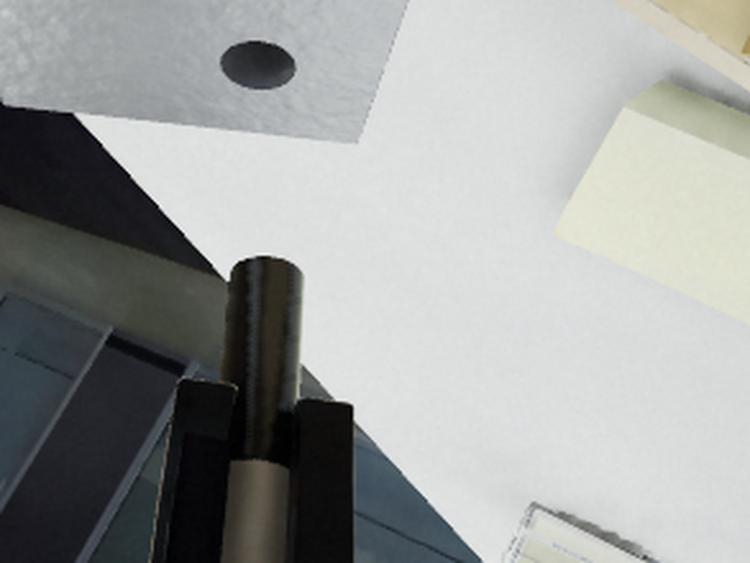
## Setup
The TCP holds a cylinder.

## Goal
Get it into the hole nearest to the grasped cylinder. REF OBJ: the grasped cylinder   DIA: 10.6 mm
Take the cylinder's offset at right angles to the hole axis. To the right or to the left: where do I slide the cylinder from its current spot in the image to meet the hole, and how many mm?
To the left, 3.5 mm

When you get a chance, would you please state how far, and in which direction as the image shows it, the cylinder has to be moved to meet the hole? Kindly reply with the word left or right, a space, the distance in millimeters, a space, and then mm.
left 3.5 mm

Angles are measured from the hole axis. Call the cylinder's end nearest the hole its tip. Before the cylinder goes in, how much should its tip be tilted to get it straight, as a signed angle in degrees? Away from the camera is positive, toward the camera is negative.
-8°

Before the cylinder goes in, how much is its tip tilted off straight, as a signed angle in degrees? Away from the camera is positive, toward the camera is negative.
+8°

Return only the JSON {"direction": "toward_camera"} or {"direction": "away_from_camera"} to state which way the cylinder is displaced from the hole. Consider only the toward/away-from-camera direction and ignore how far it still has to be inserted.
{"direction": "away_from_camera"}
